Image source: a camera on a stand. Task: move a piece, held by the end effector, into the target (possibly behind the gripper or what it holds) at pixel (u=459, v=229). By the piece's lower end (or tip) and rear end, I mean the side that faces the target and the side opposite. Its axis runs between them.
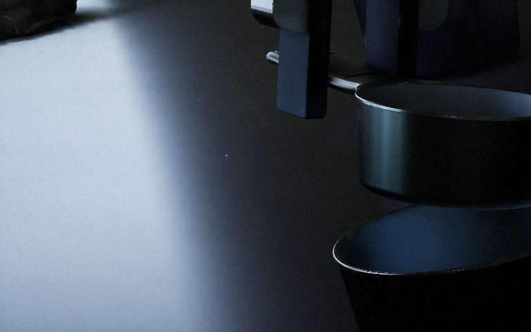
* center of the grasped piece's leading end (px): (453, 190)
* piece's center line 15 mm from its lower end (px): (457, 137)
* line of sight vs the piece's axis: 79 degrees
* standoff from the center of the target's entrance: 11 mm
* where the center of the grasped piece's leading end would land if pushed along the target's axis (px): (460, 229)
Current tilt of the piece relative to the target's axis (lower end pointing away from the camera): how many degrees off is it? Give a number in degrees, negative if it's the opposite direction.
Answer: -3
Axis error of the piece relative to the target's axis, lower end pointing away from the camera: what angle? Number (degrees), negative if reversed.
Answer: -3
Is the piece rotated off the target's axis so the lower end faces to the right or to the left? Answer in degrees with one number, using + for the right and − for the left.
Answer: -14
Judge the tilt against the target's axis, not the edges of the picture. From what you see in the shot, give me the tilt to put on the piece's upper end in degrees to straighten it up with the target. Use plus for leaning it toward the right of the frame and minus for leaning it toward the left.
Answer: -14°
